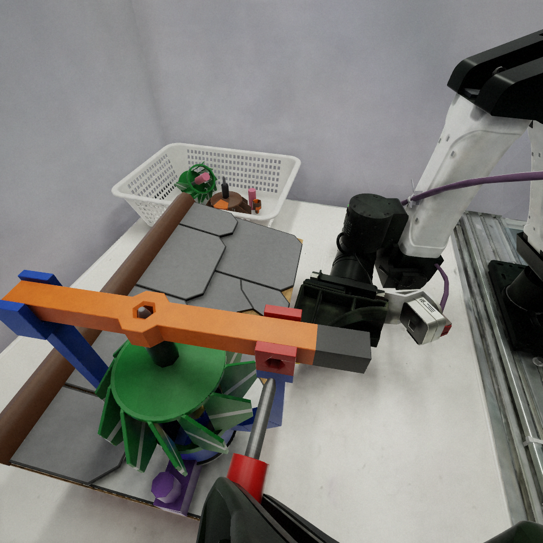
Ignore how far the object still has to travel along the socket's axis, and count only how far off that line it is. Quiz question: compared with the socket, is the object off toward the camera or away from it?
Away from it

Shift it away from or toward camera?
Toward

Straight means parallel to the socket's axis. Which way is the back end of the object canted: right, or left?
It's canted left.

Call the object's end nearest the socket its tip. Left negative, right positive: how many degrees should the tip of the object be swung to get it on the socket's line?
-4°

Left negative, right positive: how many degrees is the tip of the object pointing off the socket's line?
4°

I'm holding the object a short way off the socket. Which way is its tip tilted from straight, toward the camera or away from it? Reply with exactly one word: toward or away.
toward
